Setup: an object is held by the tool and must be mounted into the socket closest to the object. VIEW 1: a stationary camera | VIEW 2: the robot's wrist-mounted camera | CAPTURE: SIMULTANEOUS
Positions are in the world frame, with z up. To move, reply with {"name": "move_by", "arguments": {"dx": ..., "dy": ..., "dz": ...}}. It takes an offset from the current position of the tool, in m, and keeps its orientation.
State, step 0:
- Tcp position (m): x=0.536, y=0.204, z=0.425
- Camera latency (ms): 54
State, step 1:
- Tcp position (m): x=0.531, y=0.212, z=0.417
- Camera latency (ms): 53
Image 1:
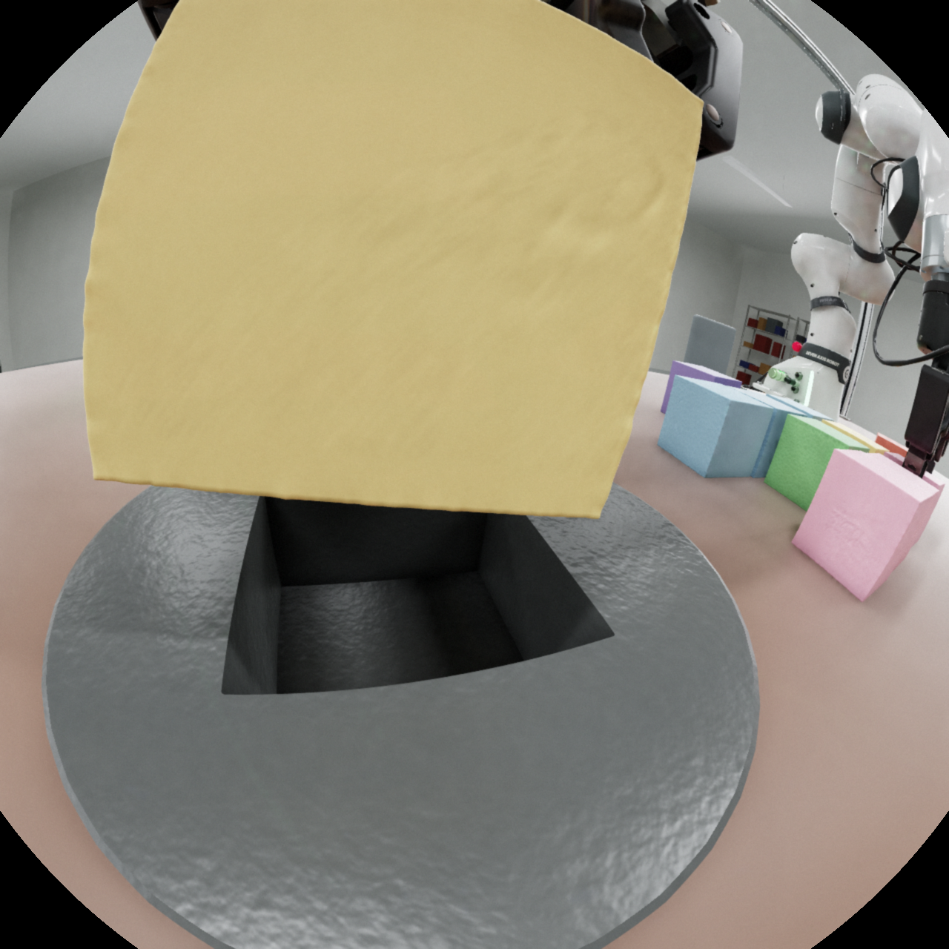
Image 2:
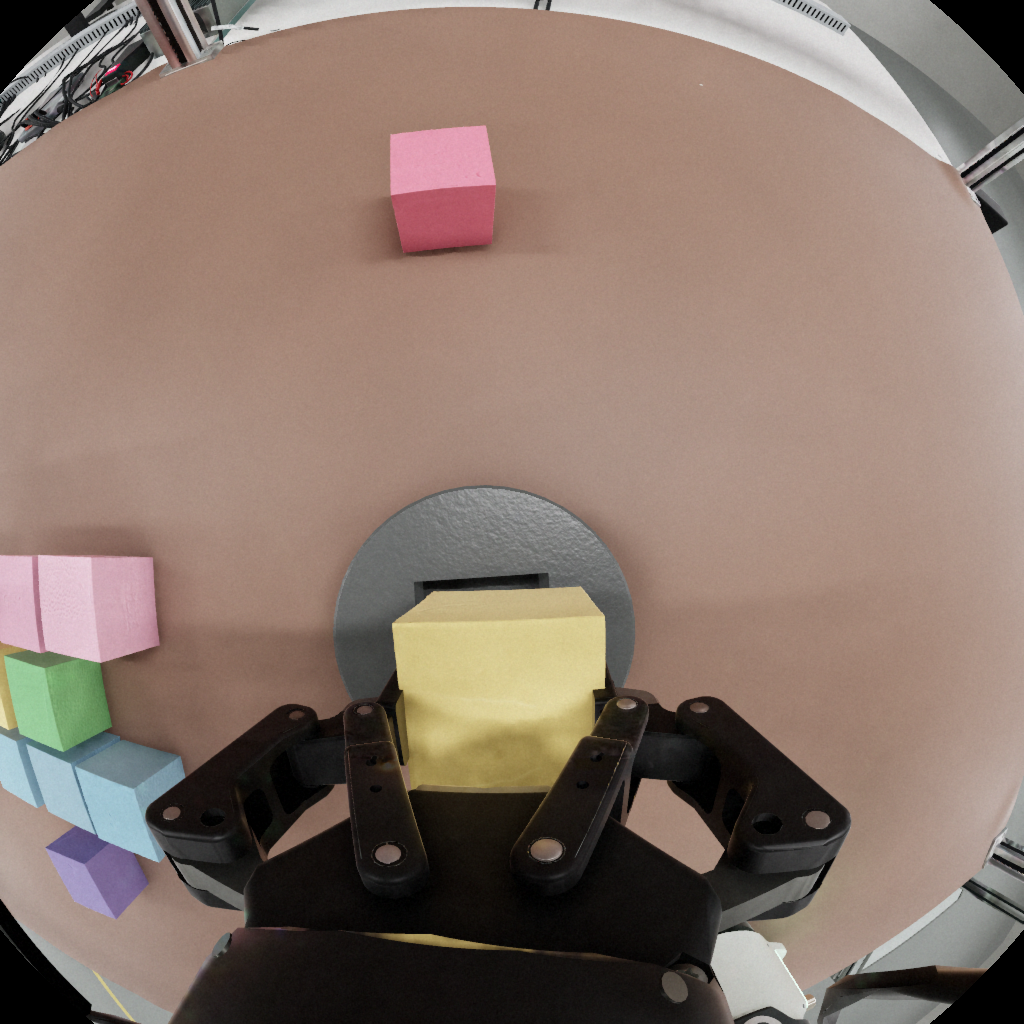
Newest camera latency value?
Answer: 53 ms

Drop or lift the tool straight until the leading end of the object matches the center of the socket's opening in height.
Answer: {"name": "move_by", "arguments": {"dx": 0.000, "dy": 0.000, "dz": -0.027}}

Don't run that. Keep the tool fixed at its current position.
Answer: {"name": "move_by", "arguments": {"dx": 0.000, "dy": 0.000, "dz": 0.000}}
